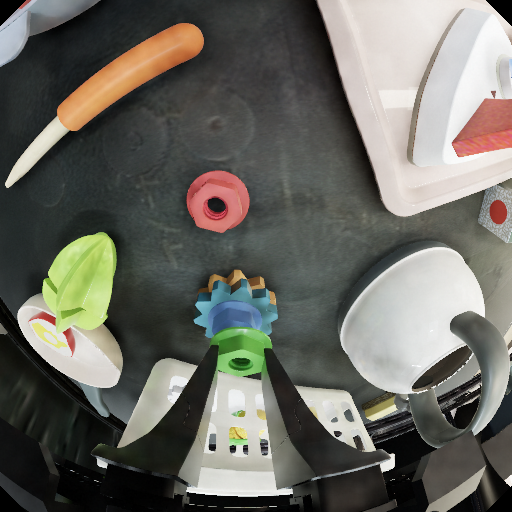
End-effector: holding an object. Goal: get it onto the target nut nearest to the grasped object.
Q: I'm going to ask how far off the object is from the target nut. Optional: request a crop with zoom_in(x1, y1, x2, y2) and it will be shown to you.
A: zoom_in(180, 280, 300, 400)
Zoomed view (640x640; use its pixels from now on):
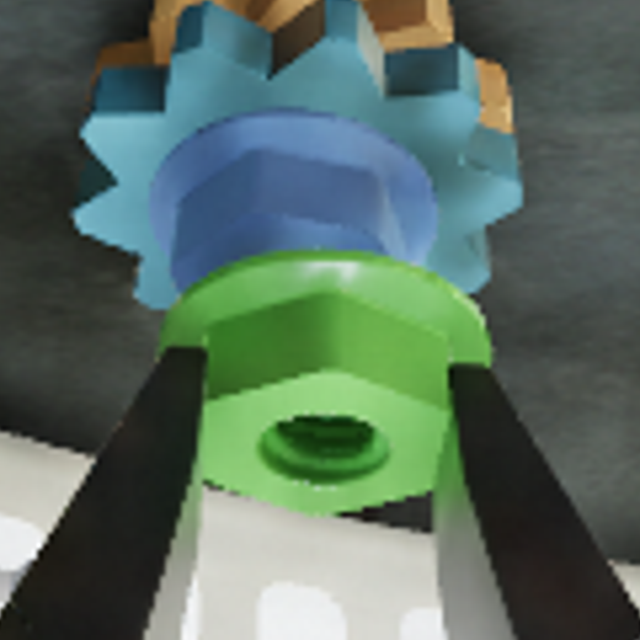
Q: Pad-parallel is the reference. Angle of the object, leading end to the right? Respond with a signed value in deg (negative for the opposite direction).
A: 0
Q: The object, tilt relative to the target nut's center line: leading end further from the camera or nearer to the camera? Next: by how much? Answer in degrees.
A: 0 degrees
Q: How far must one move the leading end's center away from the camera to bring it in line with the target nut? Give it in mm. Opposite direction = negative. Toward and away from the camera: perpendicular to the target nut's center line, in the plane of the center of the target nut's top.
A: 3
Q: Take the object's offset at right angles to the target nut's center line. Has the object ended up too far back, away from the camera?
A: No
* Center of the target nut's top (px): [289, 292]
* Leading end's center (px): [324, 352]
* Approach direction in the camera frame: [-0.03, -0.52, 0.86]
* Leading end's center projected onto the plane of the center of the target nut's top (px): [326, 277]
